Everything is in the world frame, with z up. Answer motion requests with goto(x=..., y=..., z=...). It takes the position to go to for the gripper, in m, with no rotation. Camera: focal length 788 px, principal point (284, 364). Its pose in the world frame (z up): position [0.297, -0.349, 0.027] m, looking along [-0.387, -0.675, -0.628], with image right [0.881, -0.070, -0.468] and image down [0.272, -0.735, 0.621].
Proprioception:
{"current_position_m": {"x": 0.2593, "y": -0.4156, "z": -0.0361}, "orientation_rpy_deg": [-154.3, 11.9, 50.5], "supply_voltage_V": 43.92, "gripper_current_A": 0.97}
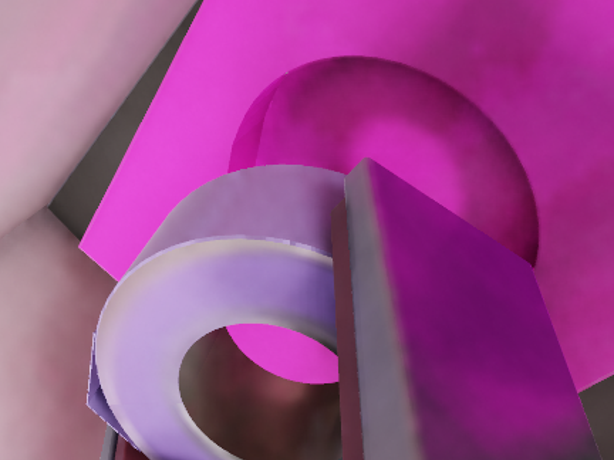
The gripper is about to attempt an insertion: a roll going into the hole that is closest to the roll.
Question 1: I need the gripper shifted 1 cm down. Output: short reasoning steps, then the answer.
Now at {"x": 0.2593, "y": -0.4156, "z": -0.0361}
Move by {"x": 0.0000, "y": 0.0000, "z": -0.0100}
x: 0.2593 + 0.0000 = 0.2593
y: -0.4156 + 0.0000 = -0.4156
z: -0.0361 - 0.0100 = -0.0461
Answer: goto(x=0.2593, y=-0.4156, z=-0.0461)
